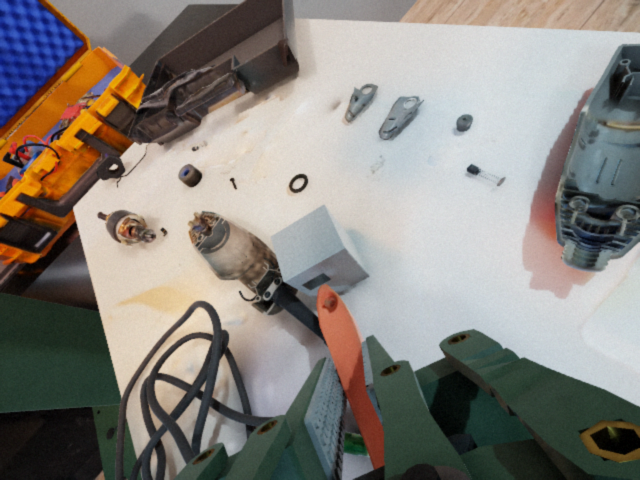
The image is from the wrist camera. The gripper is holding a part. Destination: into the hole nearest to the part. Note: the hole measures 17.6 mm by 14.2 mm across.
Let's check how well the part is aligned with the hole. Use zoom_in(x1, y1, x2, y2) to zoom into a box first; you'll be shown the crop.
zoom_in(260, 260, 380, 380)
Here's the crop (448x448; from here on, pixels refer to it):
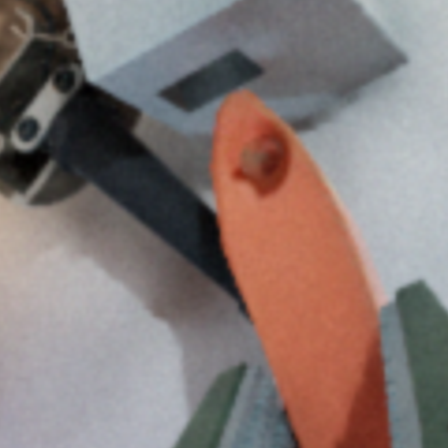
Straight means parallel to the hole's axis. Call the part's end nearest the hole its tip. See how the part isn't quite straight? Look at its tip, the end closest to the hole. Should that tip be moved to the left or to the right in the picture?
Left
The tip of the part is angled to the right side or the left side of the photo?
It is angled to the right side.
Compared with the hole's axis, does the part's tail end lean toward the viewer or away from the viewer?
toward
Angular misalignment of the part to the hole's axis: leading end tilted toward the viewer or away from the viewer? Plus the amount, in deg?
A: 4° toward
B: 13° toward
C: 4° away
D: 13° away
D
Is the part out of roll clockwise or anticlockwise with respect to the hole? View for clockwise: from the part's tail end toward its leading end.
clockwise
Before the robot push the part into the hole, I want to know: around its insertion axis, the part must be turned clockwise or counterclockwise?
Counterclockwise
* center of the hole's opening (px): [211, 82]
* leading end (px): [245, 109]
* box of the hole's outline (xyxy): [153, 47, 266, 114]
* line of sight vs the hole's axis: 64°
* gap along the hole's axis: 8 mm
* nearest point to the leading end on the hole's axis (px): [224, 117]
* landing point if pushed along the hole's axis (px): [231, 74]
